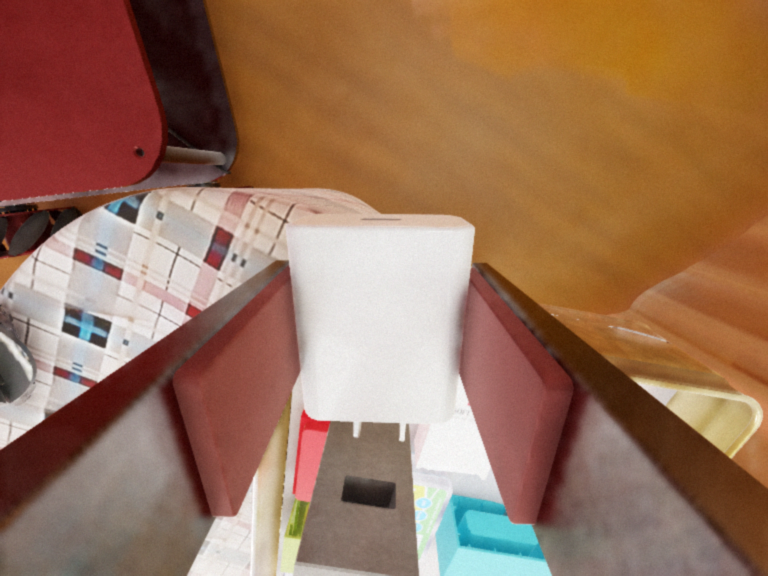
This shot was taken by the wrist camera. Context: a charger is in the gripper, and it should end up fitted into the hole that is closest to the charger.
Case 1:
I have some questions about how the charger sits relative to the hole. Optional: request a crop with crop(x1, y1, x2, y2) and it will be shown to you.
crop(220, 226, 570, 576)
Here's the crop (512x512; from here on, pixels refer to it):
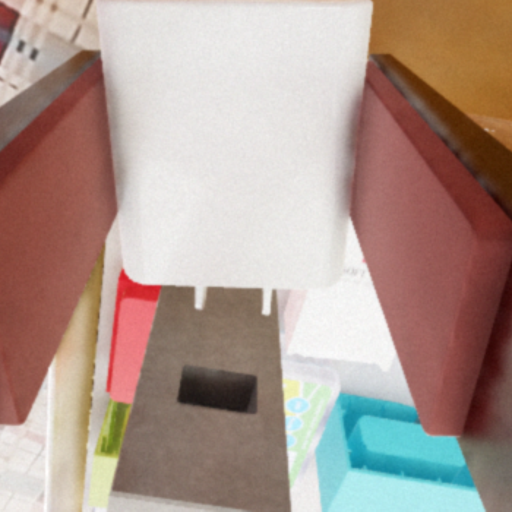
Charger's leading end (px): [233, 306]
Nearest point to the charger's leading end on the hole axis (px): [234, 327]
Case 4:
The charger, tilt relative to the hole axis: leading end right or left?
Right
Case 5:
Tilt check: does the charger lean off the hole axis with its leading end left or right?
Right
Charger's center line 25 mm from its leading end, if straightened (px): [259, 199]
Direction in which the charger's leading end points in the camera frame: [-0.01, 0.94, 0.35]
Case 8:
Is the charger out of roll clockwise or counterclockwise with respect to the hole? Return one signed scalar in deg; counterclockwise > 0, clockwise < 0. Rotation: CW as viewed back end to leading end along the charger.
-3
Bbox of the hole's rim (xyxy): [176, 363, 257, 415]
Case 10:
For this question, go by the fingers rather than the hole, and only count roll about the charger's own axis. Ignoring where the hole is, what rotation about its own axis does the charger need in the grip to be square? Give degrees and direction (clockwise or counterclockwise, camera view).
3° counterclockwise
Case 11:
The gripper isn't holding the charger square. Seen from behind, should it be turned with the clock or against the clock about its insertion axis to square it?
It should be turned against the clock.
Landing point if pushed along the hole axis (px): [218, 366]
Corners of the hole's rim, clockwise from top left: [182, 363], [256, 375], [257, 415], [176, 402]
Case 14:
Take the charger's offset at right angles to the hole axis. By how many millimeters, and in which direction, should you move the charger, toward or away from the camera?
4.5 mm toward the camera
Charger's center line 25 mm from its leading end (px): [233, 196]
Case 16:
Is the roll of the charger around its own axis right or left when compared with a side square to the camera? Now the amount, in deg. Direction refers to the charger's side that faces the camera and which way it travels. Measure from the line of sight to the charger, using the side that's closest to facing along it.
Left, 5°
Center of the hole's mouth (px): [218, 388]
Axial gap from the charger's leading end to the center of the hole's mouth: 16.7 mm
